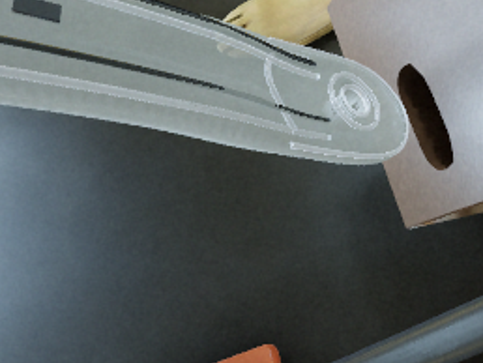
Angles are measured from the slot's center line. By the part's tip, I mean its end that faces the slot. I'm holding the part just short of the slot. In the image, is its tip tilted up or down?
Down
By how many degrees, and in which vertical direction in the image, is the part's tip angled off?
9° down
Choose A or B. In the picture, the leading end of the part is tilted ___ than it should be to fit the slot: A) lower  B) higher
A
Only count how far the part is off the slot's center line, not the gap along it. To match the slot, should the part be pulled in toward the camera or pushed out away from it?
Pulled in
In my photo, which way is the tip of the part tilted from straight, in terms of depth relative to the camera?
Away from the camera
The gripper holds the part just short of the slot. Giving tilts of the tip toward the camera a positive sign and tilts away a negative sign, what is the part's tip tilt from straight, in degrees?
-11°
